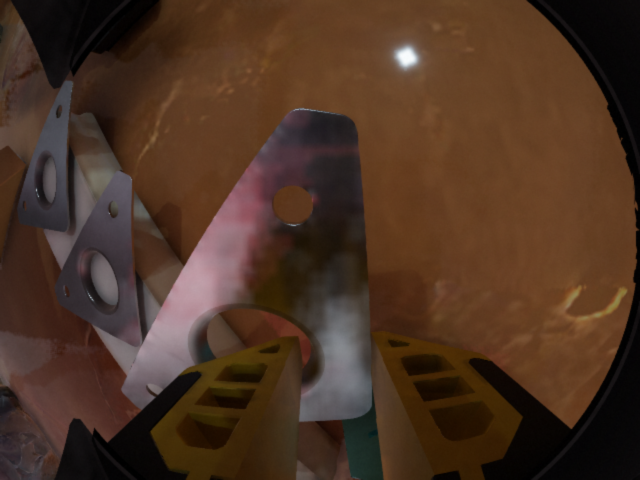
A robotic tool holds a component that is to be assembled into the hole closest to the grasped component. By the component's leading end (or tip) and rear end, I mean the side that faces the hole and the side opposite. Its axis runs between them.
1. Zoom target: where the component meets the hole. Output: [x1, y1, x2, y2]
[100, 100, 480, 480]
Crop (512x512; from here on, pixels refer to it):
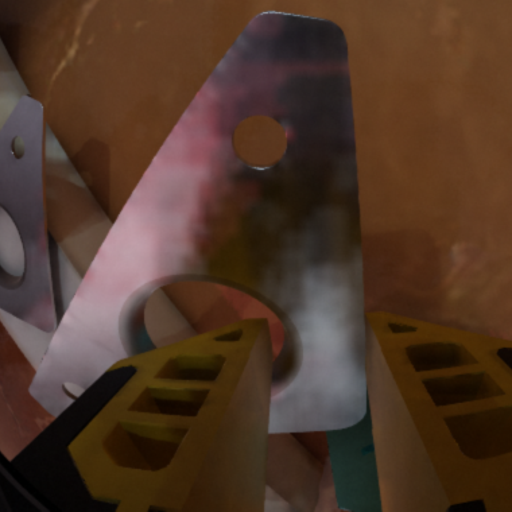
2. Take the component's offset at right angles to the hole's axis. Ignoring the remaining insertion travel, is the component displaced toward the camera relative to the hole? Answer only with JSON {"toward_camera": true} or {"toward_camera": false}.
{"toward_camera": true}
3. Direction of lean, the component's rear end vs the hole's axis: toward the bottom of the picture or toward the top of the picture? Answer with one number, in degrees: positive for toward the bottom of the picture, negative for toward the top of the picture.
-1
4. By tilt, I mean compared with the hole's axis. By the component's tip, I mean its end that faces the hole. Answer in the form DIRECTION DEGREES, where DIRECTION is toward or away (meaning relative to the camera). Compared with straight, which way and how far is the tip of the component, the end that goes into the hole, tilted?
toward 12
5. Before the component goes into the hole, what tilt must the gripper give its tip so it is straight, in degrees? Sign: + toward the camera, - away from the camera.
-12°
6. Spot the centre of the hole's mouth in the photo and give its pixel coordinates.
[397, 435]
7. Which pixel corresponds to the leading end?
[357, 420]
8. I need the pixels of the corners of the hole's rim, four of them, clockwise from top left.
[360, 448], [433, 411], [436, 419], [362, 456]
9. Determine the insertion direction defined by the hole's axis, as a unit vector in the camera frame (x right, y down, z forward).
[0.69, 0.59, 0.42]
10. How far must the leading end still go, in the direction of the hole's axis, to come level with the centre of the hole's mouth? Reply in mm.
25.2 mm
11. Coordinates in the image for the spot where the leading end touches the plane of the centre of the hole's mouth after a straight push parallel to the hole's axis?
[404, 437]
